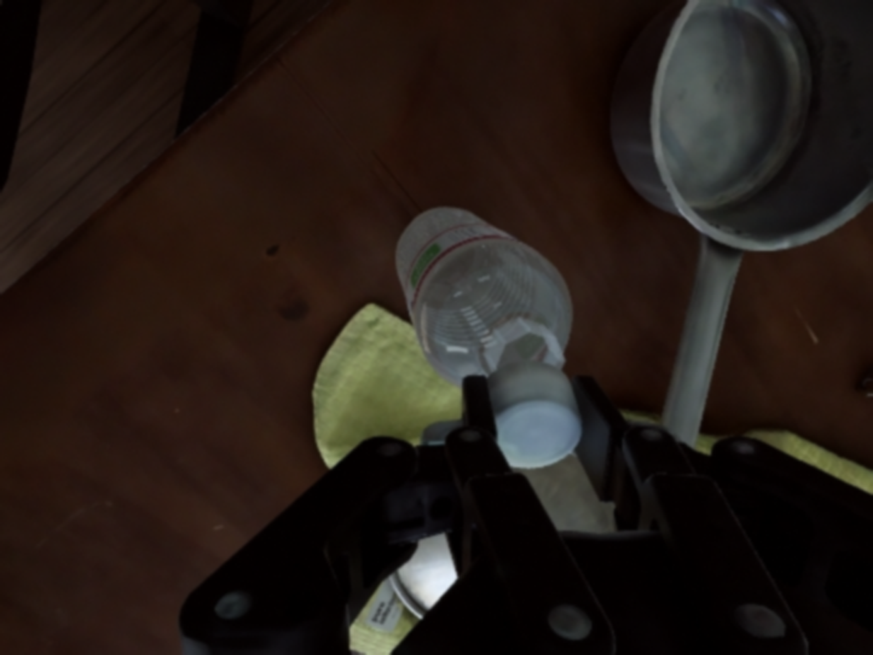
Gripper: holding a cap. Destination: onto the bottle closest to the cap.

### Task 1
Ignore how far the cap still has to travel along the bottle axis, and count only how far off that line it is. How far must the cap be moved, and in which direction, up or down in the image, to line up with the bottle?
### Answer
7.8 mm up

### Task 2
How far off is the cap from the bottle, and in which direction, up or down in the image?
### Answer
7.8 mm down
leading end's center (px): [524, 397]
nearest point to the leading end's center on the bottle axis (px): [536, 373]
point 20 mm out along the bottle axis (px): [549, 389]

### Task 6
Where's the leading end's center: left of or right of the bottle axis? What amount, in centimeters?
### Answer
left, 0.37 cm

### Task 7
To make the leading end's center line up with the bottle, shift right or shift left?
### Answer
right
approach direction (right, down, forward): [-0.13, -0.31, 0.94]

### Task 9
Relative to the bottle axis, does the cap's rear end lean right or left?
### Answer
left

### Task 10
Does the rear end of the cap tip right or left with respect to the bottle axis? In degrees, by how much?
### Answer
left, 6.5°
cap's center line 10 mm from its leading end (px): [529, 419]
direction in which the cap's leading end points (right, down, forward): [-0.02, -0.56, 0.83]

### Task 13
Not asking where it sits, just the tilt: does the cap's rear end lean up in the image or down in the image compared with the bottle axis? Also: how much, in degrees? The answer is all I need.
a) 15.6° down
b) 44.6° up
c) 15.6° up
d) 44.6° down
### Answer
a

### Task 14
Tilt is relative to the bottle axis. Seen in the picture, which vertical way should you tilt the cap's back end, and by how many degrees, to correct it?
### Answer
Up, 15.6°
